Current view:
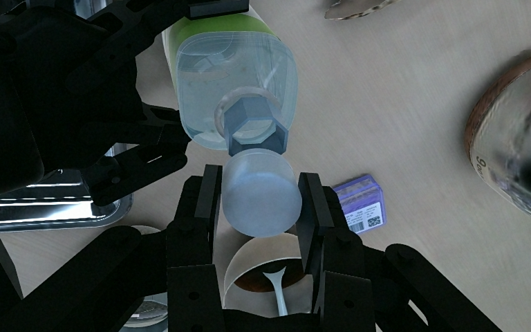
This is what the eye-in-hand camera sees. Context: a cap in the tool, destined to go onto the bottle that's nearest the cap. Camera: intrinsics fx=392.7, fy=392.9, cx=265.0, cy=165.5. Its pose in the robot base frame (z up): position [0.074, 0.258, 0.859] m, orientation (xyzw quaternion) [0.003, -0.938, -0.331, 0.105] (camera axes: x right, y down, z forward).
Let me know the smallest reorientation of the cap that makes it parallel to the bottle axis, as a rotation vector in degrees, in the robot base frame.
[-9, -10, 0]
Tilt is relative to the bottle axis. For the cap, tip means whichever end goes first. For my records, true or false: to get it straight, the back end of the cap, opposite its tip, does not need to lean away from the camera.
False
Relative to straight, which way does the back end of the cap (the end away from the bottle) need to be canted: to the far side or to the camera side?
Far side
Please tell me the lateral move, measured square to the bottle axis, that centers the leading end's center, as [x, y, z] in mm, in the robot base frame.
[-1.0, -13.6, 0.0]
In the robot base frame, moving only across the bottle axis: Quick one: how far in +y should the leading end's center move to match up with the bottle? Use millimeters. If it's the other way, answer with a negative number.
-14
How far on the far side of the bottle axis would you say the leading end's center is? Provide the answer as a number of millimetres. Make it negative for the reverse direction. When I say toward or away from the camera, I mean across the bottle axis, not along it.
13
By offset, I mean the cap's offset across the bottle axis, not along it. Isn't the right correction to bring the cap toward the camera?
Yes
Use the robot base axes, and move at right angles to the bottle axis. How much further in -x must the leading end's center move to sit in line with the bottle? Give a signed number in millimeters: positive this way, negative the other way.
1
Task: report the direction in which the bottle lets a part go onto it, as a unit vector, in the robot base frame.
[0.00, 0.00, -1.00]
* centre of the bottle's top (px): (258, 143)
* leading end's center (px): (257, 180)
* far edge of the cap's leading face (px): (265, 209)
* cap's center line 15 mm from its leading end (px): (258, 200)
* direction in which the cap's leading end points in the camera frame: [-0.03, -0.50, 0.86]
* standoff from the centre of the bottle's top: 9 mm
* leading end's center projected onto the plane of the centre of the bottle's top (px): (254, 167)
